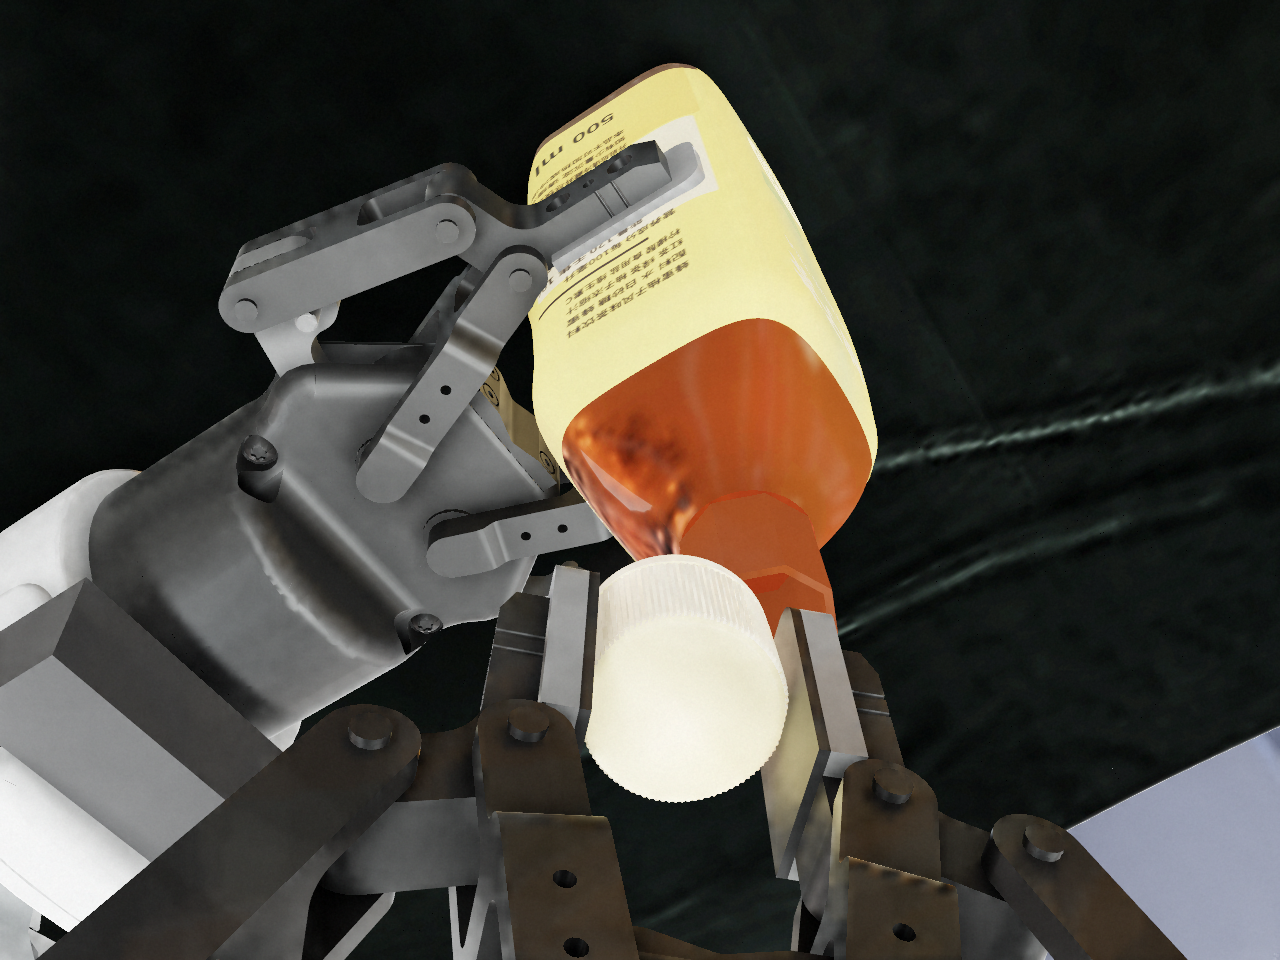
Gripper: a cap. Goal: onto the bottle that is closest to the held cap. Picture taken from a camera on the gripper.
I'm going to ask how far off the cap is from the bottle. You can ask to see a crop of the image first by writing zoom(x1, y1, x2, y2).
zoom(320, 320, 880, 880)
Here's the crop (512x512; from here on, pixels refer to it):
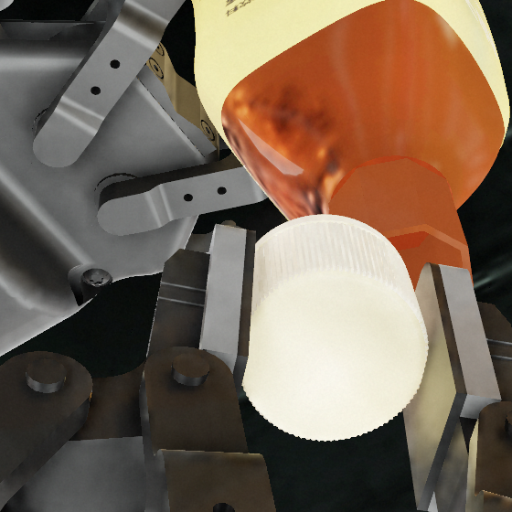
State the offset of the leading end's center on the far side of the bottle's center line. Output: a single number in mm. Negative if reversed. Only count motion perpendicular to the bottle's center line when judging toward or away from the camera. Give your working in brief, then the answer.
Leading end at (323, 296), bottle at (408, 279)
Gap along the axis ≈ 4.7 mm
Pushed straight on, it lands at (320, 279)
Its miss has a component of 18.1 px closer to the camera
Scale that way ≈ 4.39 px/mm
Offset = 18.1 / 4.39 = 4.1 mm
Final answer: -4.1
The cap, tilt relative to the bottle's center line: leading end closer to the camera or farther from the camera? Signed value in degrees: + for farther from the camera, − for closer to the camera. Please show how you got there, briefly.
Leading end at (323, 296)
20 mm back along its center line: (331, 345)
If it were straight, that would be at (337, 375)
The difference has a component of 27.0 px closer to the camera
At about 4.68 px/mm, that's 27.0 / 4.68 = 5.8 mm
Its rear end leans asin(5.8 / 20) = 17° that way, so its leading end points farther from the camera
Final answer: 17
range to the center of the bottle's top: 23.1 cm
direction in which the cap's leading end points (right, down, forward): [-0.04, -0.27, 0.96]
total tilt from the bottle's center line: 17 degrees
